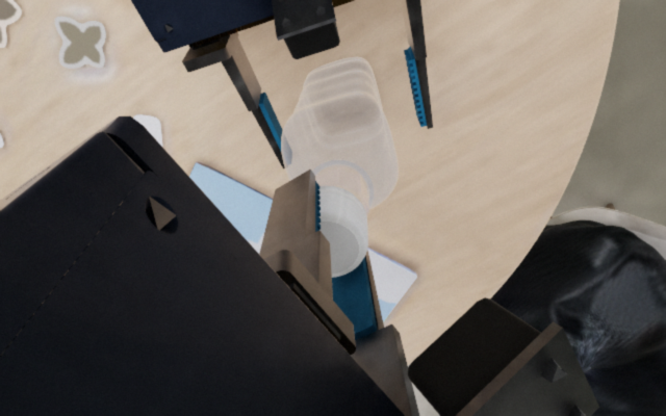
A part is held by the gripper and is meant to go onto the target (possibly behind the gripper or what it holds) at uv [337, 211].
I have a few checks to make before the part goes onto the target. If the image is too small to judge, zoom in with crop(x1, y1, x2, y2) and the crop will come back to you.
crop(260, 120, 400, 260)
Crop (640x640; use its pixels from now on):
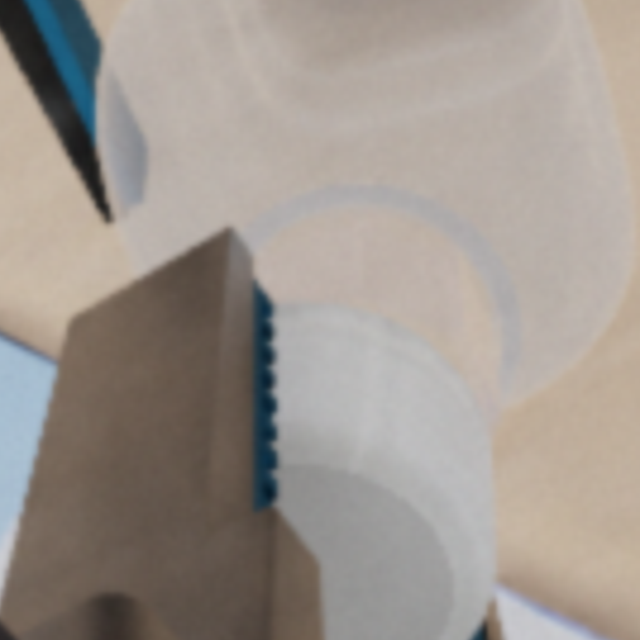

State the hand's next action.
Tilt the part's back end 6° closer to the camera, pivoting on its leading end. Shift the part 3.8 mm right. Then push it straight on.

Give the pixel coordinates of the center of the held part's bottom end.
(311, 440)

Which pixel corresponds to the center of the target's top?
(354, 417)

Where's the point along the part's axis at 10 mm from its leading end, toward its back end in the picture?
(304, 505)

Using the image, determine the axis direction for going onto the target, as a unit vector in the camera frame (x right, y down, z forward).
[0.03, -0.47, 0.88]

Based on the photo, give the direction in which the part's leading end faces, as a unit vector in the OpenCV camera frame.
[0.05, -0.55, 0.83]

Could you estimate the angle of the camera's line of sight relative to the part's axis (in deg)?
35

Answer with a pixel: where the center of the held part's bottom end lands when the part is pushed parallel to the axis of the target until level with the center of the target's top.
(313, 418)

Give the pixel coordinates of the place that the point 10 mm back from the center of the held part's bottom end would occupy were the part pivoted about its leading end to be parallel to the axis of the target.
(306, 495)

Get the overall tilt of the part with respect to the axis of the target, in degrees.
6
